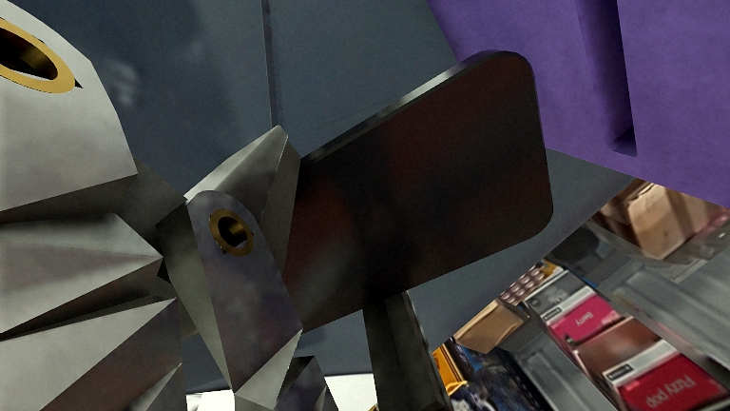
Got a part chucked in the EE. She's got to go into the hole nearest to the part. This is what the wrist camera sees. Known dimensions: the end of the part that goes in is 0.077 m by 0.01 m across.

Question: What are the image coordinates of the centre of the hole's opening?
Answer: (607, 73)

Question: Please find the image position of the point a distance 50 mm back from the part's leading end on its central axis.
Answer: (408, 212)

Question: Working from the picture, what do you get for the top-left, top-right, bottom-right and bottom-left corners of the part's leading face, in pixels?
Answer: (514, 54), (535, 57), (556, 218), (541, 205)

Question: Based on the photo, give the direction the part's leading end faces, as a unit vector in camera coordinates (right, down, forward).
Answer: [0.87, -0.45, -0.21]

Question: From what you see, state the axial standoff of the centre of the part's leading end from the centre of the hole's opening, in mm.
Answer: 32 mm

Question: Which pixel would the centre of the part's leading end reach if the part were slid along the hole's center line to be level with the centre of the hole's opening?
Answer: (621, 80)

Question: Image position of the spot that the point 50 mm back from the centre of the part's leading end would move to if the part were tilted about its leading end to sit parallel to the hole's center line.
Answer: (427, 241)

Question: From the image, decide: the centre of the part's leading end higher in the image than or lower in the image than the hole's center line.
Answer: lower

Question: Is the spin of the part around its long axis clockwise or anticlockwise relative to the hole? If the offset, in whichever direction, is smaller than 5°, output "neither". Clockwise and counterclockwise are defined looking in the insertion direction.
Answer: neither

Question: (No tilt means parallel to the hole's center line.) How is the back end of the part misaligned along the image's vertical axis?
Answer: Tilted up

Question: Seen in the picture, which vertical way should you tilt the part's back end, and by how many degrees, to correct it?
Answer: Down, 15°

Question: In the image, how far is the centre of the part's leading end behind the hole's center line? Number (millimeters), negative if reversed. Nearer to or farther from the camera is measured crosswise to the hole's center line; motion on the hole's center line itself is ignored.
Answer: -1
